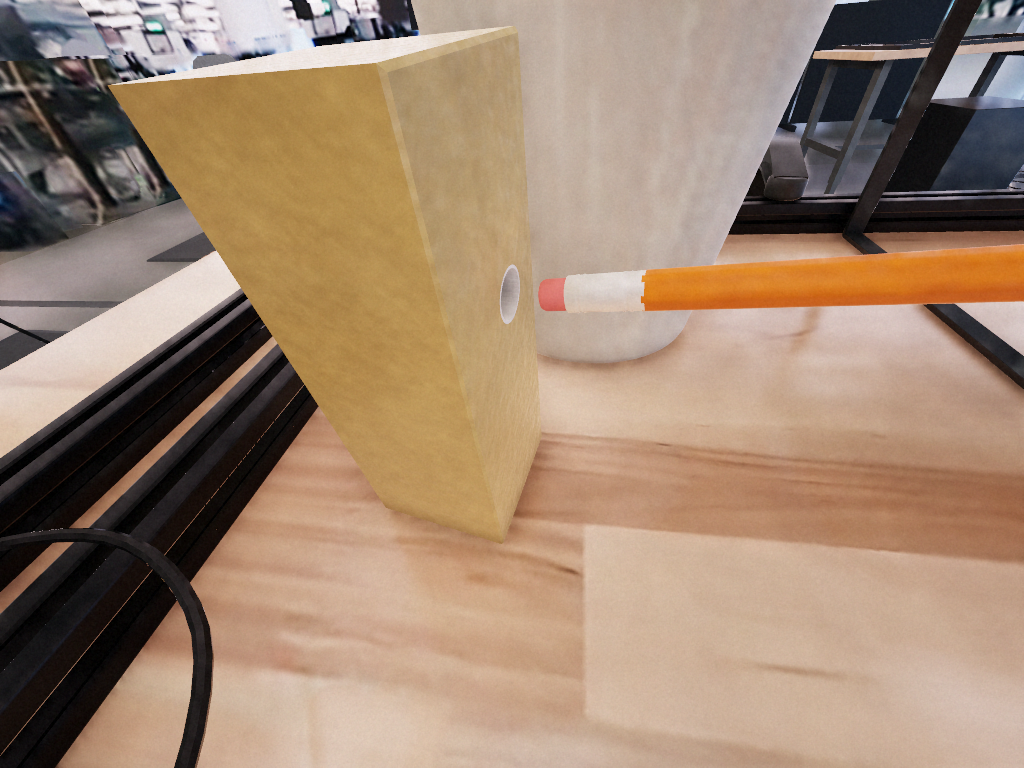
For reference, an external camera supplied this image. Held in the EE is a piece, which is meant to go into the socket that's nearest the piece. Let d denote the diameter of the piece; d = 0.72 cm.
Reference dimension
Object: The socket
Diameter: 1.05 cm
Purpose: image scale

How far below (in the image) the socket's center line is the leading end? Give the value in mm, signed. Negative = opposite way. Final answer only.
-0.5
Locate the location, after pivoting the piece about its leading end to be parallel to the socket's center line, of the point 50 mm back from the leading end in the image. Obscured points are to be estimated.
[844, 328]
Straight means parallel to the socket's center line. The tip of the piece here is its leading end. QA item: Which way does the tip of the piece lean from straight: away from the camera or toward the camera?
The tip leans 6° away from the camera.
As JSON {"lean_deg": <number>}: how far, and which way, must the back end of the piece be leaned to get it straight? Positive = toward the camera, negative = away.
{"lean_deg": -6}
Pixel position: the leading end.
[541, 295]
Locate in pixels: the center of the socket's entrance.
[510, 294]
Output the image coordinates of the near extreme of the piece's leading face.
[536, 295]
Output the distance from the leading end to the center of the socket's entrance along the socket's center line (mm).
6.5 mm
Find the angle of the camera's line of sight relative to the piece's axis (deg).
70°
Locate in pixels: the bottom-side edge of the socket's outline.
[507, 321]
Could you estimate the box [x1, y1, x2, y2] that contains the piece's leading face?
[536, 279, 547, 311]
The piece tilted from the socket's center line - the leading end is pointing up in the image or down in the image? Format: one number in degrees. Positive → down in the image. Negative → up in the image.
8
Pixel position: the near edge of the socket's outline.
[501, 293]
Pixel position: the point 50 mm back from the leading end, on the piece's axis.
[869, 280]
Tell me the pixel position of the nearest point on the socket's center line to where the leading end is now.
[541, 298]
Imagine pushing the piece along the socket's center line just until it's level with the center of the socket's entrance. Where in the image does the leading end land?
[510, 292]
